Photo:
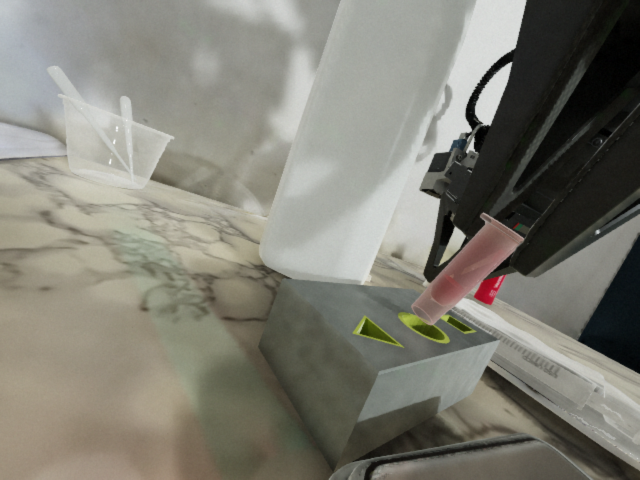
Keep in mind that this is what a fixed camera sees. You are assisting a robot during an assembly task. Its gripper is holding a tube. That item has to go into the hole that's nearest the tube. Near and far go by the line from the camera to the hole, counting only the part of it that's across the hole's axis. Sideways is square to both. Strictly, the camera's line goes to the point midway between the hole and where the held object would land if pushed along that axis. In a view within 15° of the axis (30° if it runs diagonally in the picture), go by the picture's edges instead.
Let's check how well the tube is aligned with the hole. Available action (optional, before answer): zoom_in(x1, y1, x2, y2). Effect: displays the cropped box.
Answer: zoom_in(320, 180, 520, 380)
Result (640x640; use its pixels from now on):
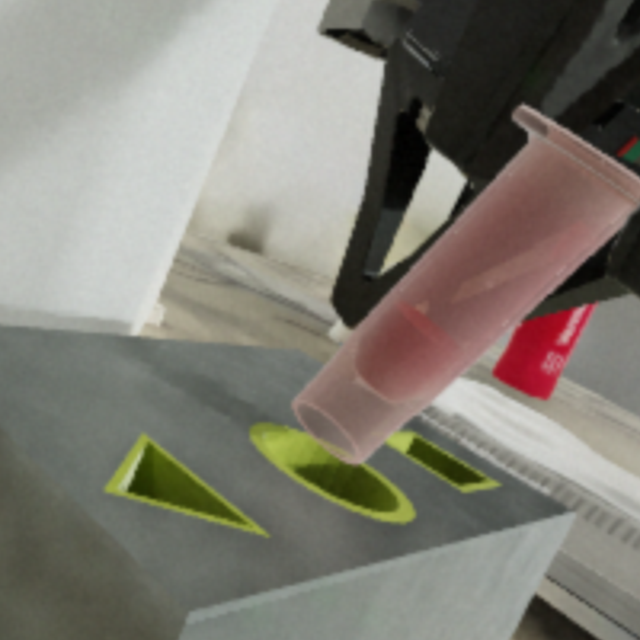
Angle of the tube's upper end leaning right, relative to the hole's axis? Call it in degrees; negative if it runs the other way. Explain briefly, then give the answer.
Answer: Lower end at (326, 430)
30 mm back along its center line: (574, 182)
If it were straight, that would be at (467, 131)
The difference has a component of 118.3 px right
At about 13.57 px/mm, that's 118.3 / 13.57 = 8.7 mm
Its upper end leans asin(8.7 / 30) = 17° that way, so its lower end points left
Answer: 17
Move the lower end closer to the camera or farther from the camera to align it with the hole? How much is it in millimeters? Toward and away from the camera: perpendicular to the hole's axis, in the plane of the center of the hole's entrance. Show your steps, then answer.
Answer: Lower end at (326, 430), hole at (329, 469)
Gap along the axis ≈ 2.8 mm
Pushed straight in, it lands at (314, 457)
Its miss has a component of 3.1 px farther from the camera
Scale that way ≈ 3.19 px/mm
Offset = 3.1 / 3.19 = 1.0 mm
Answer: Closer, 1.0 mm
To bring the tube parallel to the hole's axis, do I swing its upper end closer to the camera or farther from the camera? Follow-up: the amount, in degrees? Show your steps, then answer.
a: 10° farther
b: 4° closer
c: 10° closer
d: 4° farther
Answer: If it were straight, the tube would be seen about 75° from end-on
It's seen about 71° from end-on
Its upper end leans 75 - 71 = 4° closer to the camera, so its lower end points farther from the camera
Answer: d
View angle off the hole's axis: 73°
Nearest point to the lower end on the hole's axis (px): (342, 442)
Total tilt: 17°
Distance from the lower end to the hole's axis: 1.9 mm
